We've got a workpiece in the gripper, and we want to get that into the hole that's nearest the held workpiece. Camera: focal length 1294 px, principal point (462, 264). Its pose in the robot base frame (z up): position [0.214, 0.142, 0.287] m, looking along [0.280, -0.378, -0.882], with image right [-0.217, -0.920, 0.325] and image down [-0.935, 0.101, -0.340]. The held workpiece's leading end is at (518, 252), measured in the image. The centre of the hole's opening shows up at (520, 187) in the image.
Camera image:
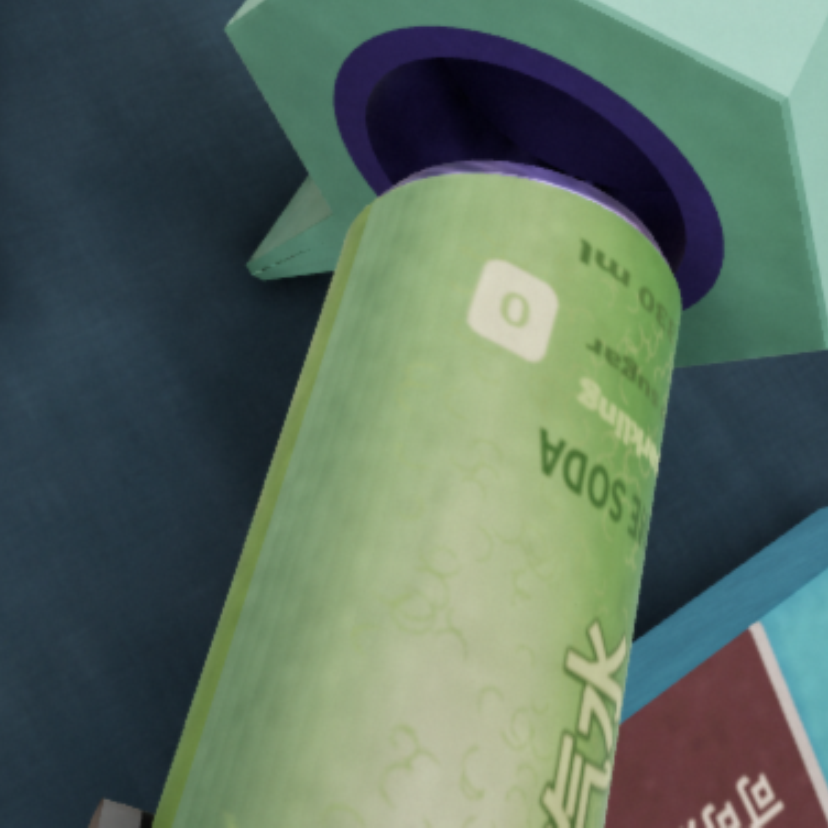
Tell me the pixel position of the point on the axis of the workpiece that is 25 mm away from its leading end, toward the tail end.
(487, 380)

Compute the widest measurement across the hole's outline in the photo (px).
354

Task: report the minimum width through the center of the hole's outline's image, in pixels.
187

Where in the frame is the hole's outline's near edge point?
(571, 95)

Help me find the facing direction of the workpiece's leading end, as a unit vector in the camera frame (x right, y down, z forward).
[0.22, -0.81, 0.54]

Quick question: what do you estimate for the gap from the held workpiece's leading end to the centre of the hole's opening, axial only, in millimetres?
10.0

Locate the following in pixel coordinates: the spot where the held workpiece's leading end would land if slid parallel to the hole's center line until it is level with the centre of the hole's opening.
(543, 208)

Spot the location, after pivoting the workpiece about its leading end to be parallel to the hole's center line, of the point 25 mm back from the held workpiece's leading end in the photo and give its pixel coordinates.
(450, 371)

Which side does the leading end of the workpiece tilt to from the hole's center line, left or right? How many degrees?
13.4° left

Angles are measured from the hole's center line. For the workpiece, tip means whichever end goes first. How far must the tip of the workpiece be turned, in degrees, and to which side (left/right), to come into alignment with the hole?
13.4 degrees, right

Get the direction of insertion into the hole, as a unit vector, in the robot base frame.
[0.74, -0.67, 0.00]

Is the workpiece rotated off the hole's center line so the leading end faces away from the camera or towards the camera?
away

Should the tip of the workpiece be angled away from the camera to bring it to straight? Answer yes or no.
no

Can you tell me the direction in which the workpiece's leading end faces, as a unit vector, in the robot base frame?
[0.86, -0.48, -0.13]

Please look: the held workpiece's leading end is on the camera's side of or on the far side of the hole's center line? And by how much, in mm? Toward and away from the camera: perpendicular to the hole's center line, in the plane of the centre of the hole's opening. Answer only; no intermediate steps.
1.9 mm to the far side

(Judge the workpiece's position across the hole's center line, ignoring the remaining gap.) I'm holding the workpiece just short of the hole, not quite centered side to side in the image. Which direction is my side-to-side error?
Rightward.

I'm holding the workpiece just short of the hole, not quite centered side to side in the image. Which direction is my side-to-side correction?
Leftward.

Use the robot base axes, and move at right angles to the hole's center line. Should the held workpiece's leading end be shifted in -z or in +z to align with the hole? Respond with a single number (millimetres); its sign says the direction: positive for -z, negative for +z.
-1.2
